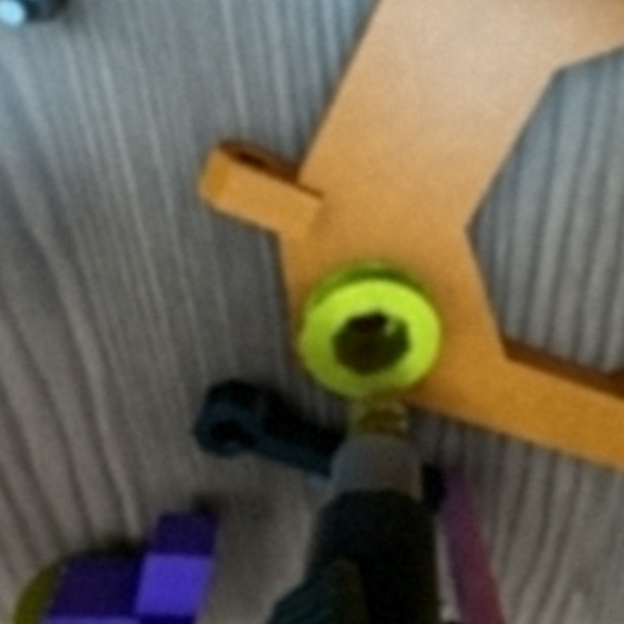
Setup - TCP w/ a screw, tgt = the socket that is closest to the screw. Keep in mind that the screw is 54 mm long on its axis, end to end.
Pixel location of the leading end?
(378,398)
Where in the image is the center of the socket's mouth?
(371,343)
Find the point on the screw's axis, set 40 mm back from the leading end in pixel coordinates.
(370,608)
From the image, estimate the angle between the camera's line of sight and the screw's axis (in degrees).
47°
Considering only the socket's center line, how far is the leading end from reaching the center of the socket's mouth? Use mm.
19.2 mm
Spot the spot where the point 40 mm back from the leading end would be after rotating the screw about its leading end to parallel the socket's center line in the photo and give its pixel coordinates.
(397,591)
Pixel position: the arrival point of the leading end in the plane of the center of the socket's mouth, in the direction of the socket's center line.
(373,343)
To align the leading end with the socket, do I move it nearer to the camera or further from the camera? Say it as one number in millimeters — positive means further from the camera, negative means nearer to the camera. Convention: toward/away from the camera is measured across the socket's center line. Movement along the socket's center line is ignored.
0.0
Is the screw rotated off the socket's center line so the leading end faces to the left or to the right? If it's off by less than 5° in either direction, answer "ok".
right
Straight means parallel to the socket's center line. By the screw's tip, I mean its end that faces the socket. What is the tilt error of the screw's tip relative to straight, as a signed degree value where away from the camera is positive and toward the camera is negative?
-5°
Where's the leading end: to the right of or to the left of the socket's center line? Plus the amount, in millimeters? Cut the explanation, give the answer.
right, 0.4 mm
